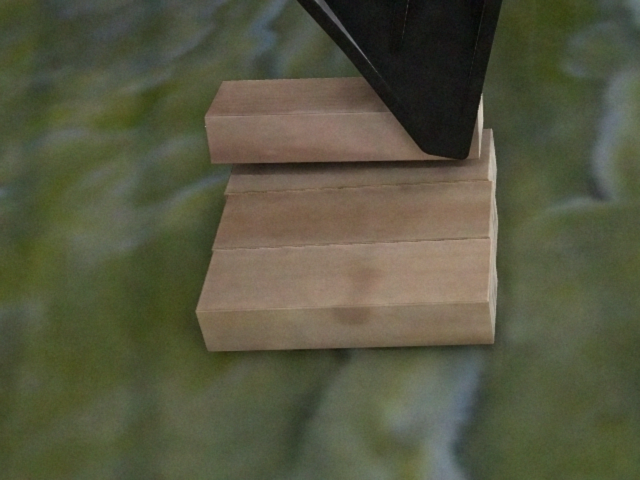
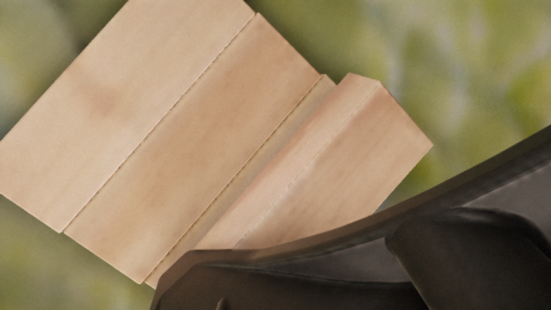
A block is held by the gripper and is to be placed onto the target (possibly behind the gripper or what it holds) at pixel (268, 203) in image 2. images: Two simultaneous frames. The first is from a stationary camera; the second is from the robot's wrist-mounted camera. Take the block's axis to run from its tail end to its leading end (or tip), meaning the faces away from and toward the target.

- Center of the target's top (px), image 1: (358, 160)
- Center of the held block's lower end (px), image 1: (348, 142)
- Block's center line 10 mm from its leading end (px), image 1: (345, 110)
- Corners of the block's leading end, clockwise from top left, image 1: (228, 126), (483, 120), (479, 159), (210, 164)
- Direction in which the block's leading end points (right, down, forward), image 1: [0.09, 0.86, 0.50]
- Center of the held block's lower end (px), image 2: (283, 206)
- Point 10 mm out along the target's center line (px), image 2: (277, 213)
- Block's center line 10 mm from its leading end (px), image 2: (297, 222)
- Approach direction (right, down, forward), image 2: [-0.25, -0.16, 0.95]
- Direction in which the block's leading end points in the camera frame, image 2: [-0.33, -0.30, 0.89]
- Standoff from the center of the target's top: 5 mm
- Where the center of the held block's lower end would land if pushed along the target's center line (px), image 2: (278, 201)
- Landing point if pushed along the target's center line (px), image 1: (351, 156)
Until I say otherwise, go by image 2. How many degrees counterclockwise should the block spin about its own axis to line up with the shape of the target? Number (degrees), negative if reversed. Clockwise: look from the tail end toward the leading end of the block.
-1
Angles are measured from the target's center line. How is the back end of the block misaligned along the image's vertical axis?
Tilted down
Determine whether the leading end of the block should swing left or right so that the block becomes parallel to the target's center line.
Right
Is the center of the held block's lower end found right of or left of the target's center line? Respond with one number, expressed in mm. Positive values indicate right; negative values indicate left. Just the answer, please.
3
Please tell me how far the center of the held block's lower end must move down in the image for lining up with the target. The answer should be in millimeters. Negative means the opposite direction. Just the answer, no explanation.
0
